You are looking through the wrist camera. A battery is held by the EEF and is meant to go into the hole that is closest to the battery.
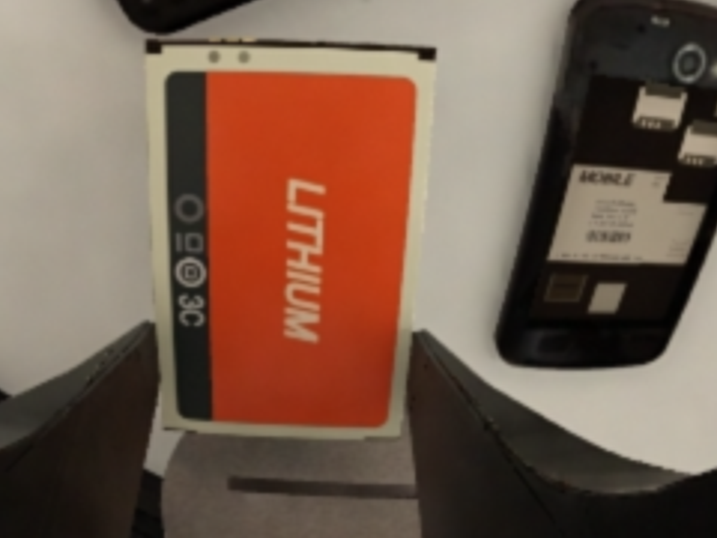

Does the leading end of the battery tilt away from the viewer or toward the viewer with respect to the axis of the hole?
Toward
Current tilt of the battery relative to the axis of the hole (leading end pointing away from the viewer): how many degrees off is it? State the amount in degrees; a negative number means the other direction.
-12.8
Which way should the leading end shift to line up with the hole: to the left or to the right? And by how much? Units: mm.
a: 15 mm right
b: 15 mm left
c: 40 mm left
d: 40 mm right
a
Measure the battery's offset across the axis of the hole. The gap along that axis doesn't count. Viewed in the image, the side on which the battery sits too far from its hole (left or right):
Left
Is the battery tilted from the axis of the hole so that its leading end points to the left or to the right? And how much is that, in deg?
Right, 2.5°
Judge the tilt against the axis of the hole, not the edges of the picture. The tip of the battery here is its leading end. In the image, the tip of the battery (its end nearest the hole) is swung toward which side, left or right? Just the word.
right
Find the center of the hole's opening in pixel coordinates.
[338, 489]
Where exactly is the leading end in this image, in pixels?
[280, 431]
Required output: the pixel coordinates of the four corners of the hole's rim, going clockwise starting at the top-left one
[228, 475], [446, 484], [448, 499], [226, 490]
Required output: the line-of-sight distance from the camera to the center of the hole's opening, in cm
17.8 cm
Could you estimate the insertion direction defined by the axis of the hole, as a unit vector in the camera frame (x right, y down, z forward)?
[-0.04, 0.84, 0.54]
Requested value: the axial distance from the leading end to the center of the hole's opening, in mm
20 mm
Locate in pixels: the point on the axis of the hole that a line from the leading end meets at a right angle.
[346, 440]
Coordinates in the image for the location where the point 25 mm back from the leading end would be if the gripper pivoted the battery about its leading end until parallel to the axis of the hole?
[285, 353]
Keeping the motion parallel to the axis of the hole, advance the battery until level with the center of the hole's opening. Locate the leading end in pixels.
[277, 481]
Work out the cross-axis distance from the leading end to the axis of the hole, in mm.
15 mm
